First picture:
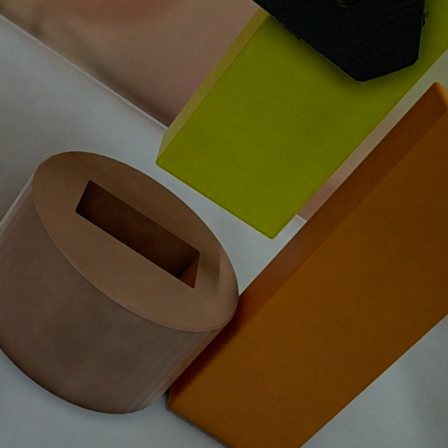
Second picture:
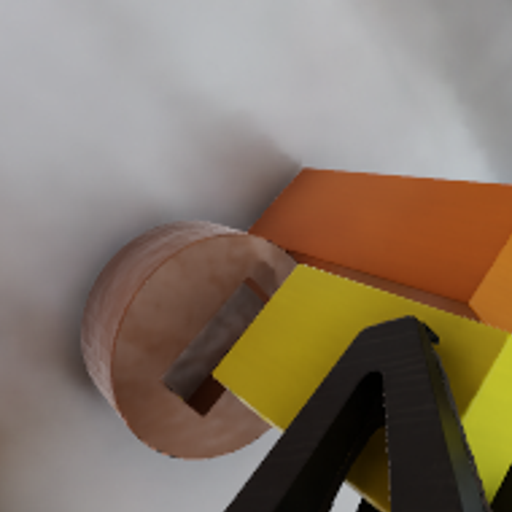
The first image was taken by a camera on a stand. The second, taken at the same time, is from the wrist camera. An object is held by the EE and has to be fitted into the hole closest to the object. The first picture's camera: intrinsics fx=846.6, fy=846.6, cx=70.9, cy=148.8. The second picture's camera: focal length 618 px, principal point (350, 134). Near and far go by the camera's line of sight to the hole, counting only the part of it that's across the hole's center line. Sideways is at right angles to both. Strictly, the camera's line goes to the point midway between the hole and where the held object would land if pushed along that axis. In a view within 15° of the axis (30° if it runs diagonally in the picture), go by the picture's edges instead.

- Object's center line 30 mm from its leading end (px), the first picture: (305, 77)
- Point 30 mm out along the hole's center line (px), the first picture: (220, 130)
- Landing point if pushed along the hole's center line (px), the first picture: (168, 244)
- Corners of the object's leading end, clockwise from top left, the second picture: (298, 261), (335, 301), (254, 412), (209, 373)

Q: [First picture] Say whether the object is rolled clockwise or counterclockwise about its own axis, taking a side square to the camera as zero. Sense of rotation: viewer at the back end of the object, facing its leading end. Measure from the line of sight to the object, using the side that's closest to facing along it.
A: Counterclockwise
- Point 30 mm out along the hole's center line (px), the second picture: (290, 386)
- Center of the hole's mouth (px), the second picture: (226, 345)
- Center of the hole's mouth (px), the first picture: (140, 232)

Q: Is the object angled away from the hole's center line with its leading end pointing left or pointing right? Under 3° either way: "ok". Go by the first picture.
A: ok

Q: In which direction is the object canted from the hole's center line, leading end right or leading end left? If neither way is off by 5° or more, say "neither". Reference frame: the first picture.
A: neither
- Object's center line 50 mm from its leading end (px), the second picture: (439, 422)
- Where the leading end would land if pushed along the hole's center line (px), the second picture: (240, 315)
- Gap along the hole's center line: 18 mm
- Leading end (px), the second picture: (276, 335)
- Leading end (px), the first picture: (215, 186)
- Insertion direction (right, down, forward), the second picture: [-0.58, 0.00, 0.81]
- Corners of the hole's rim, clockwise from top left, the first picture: (89, 179), (200, 251), (194, 289), (74, 211)

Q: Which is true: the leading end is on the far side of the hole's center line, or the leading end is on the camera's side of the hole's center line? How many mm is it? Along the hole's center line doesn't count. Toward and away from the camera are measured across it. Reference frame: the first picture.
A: Far side, 4 mm

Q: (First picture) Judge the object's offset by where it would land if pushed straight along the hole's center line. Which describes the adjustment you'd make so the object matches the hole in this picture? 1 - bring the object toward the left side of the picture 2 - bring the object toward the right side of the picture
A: 1

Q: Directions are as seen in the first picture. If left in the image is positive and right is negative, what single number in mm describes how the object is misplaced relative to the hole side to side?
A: -6 mm

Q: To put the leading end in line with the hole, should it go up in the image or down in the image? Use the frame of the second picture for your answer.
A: Down

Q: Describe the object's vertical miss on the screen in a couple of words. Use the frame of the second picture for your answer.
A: Too far up
